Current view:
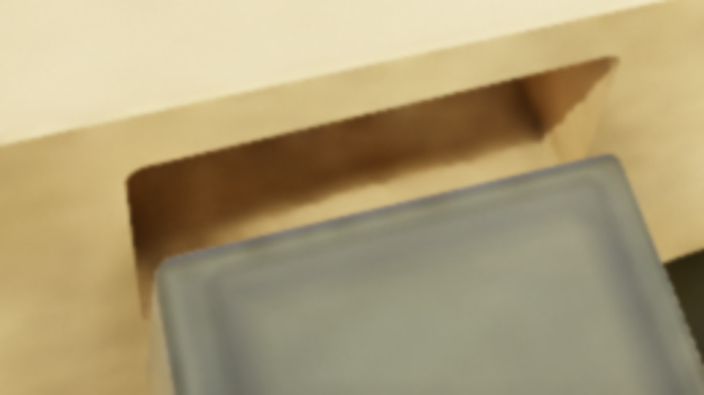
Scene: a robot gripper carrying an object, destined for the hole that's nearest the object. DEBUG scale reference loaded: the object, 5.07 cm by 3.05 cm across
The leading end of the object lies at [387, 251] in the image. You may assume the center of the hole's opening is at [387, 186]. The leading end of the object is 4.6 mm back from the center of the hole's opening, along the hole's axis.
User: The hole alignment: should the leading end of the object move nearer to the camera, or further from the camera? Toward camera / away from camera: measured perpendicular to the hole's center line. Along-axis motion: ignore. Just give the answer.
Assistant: nearer
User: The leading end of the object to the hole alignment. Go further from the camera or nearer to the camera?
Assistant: nearer
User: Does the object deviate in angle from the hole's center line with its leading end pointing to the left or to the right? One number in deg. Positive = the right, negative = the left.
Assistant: 3
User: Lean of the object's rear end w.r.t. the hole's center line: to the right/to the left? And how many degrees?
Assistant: left, 3°
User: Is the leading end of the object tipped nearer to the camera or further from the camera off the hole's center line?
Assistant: nearer
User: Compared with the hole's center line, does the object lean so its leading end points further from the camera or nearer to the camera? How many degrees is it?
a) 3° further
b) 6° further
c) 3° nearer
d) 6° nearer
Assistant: d
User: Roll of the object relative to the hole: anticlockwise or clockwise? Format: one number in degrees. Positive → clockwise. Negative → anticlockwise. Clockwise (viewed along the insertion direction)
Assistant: 3
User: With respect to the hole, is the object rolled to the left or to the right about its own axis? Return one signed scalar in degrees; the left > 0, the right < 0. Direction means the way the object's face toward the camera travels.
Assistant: -3
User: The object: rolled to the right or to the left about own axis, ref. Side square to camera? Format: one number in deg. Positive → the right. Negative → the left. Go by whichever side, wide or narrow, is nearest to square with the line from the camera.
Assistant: 15
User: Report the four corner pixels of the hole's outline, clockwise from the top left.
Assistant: [123, 171], [623, 52], [571, 196], [142, 324]
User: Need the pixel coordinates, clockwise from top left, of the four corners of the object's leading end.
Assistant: [152, 255], [620, 144], [552, 249], [143, 363]
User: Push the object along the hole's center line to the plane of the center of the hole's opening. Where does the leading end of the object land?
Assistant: [376, 217]
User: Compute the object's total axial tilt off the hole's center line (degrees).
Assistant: 6°
